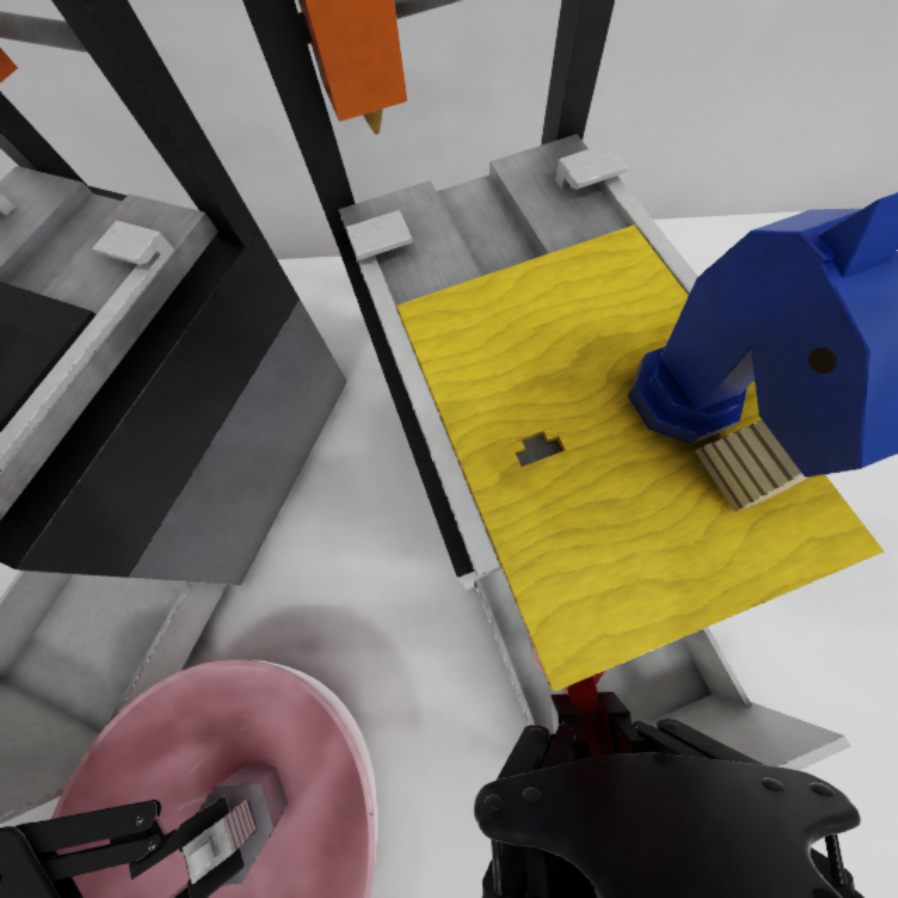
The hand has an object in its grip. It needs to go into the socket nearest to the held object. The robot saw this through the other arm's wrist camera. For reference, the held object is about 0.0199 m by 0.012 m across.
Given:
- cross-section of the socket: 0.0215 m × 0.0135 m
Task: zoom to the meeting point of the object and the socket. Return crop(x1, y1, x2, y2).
crop(170, 748, 320, 898)
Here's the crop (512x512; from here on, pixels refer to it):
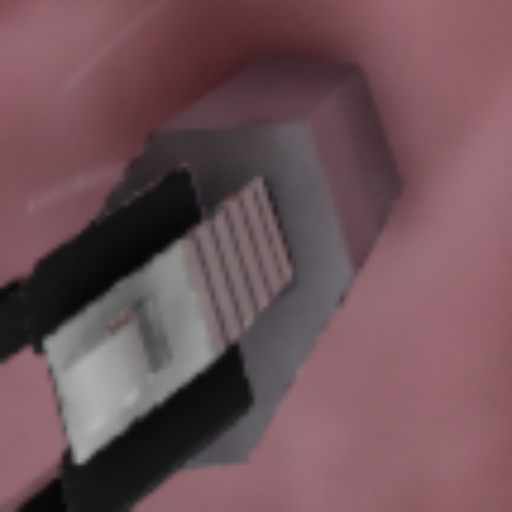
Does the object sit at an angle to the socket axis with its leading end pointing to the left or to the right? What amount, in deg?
4° right
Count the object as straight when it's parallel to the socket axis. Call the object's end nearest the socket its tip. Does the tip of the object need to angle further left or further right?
Further left
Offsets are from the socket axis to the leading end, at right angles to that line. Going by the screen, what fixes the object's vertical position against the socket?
Bring it lower
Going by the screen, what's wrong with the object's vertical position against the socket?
It's high
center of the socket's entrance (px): [198, 290]
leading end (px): [196, 284]
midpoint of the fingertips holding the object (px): [229, 268]
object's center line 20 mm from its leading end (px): [150, 329]
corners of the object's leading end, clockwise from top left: [95, 293], [261, 174], [293, 275], [125, 402]
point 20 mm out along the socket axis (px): [168, 327]
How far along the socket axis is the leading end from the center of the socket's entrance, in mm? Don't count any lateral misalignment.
Hard to tell from nearly end-on: roughly 0 to 23 mm. A side view would help.
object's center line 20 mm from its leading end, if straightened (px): [164, 323]
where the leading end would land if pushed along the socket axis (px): [213, 263]
